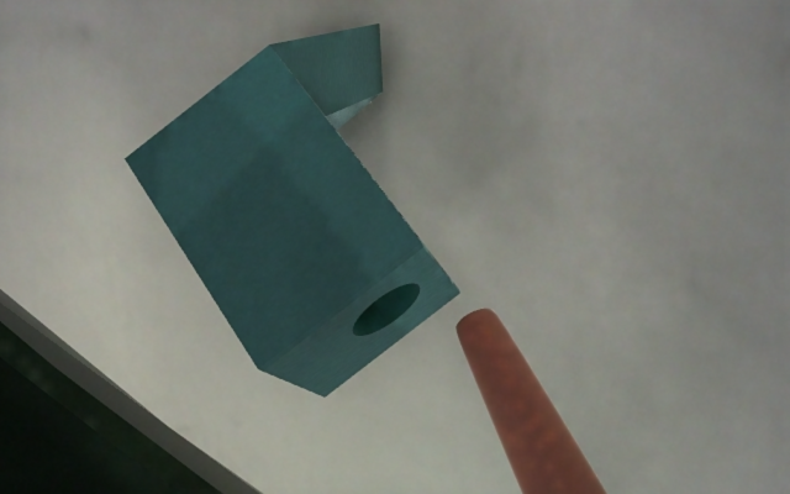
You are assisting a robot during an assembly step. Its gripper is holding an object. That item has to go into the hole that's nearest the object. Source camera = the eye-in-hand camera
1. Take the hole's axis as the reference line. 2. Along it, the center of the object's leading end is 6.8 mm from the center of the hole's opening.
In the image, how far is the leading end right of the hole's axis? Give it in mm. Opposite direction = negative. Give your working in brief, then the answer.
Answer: Leading end at (472, 315), hole at (386, 310)
Gap along the axis ≈ 6.8 mm
Pushed straight in, it lands at (444, 279)
Its miss has a component of 65.0 px right
Scale that way ≈ 6.96 px/mm
Offset = 65.0 / 6.96 = 9.3 mm
Final answer: +9.3

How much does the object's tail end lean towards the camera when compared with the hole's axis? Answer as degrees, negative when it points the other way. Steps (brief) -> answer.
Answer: If it were straight, the object would be seen about 74° from end-on
It's seen about 65° from end-on
Its tail end leans 74 - 65 = 9° closer to the camera, so its leading end points farther from the camera
Final answer: +9

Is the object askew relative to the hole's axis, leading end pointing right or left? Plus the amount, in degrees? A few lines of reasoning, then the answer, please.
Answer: Leading end at (472, 315)
20 mm back along its center line: (534, 438)
If it were straight, that would be at (559, 428)
The difference has a component of 26.2 px left
At about 7.48 px/mm, that's 26.2 / 7.48 = 3.5 mm
Its tail end leans asin(3.5 / 20) = 10° that way, so its leading end points right
Final answer: right, 10 degrees

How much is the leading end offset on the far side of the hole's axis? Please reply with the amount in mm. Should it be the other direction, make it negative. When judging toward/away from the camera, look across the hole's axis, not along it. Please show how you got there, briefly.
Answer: Leading end at (472, 315), hole at (386, 310)
Gap along the axis ≈ 6.8 mm
Pushed straight in, it lands at (444, 279)
Its miss has a component of 10.2 px farther from the camera
Scale that way ≈ 2.32 px/mm
Offset = 10.2 / 2.32 = 4.4 mm
Final answer: +4.4
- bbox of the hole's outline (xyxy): [352, 283, 420, 335]
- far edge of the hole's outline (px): (395, 319)
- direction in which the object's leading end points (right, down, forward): [-0.37, -0.78, 0.51]
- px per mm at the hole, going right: 7.1
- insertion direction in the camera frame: [-0.56, -0.74, 0.38]
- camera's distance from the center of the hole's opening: 13.3 cm
